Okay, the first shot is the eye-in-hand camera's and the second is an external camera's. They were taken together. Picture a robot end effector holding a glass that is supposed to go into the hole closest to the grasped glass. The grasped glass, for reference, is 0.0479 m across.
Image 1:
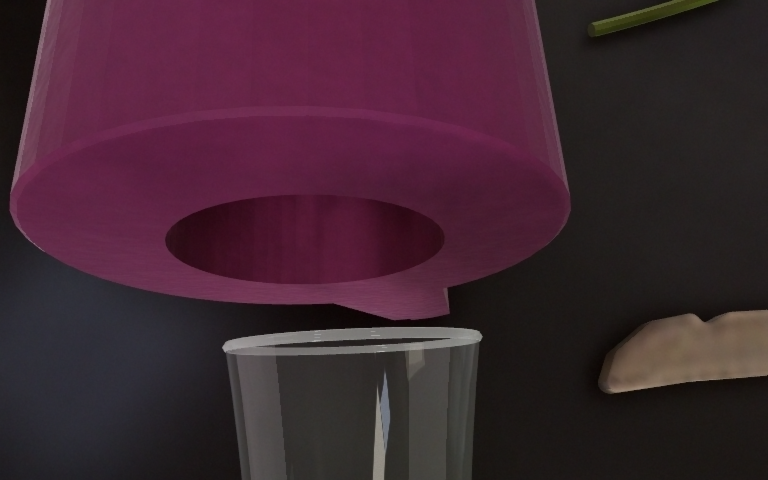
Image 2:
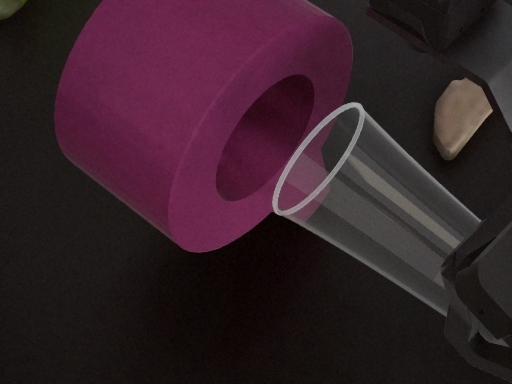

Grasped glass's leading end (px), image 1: x=354, y=339
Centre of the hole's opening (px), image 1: x=309, y=249
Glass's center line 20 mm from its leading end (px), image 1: x=357, y=451
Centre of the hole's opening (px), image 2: x=266, y=139
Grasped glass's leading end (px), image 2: x=317, y=158
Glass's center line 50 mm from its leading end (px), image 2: x=430, y=245
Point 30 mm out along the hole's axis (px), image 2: x=332, y=185
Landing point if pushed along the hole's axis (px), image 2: x=281, y=133
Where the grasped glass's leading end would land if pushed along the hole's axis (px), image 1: x=351, y=255
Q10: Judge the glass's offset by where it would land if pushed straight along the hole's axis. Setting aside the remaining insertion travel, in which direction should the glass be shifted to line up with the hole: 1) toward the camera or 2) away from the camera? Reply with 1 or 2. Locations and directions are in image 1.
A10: 1
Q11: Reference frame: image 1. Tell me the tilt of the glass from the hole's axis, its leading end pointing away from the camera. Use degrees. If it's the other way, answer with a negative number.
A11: -5
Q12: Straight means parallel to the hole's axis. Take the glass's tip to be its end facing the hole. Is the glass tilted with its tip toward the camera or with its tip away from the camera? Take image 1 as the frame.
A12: It's tilted 5° with its tip toward the camera.
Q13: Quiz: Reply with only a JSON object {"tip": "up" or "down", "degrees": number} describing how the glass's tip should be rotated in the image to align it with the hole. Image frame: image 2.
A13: {"tip": "down", "degrees": 3}
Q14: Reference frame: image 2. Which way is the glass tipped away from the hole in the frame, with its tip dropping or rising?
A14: rising
